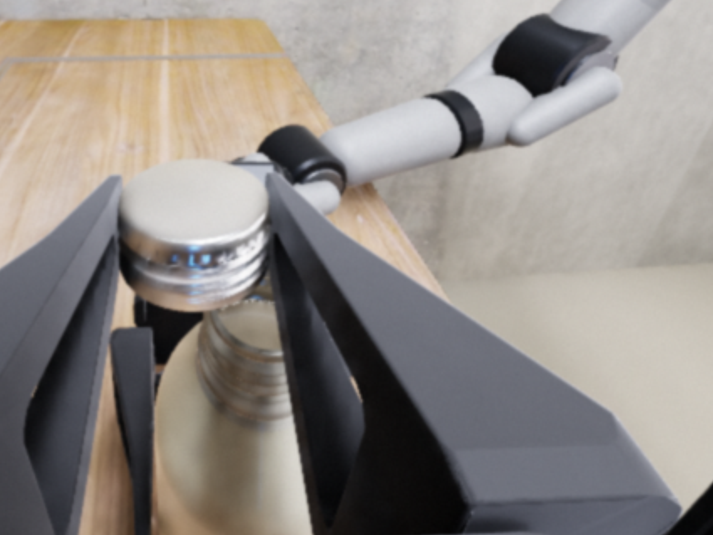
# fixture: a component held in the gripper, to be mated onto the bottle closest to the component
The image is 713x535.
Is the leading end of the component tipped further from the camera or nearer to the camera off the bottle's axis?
nearer

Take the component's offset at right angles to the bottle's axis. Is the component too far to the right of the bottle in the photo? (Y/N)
N

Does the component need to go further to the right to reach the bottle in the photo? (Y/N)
Y

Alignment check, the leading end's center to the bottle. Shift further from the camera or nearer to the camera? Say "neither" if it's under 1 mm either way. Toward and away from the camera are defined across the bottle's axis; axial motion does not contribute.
further

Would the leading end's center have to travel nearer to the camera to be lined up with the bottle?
no
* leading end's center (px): [194, 250]
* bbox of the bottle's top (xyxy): [207, 252, 323, 356]
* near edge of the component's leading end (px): [182, 311]

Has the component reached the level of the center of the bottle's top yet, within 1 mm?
no
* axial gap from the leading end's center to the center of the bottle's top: 22 mm
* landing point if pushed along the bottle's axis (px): [193, 310]
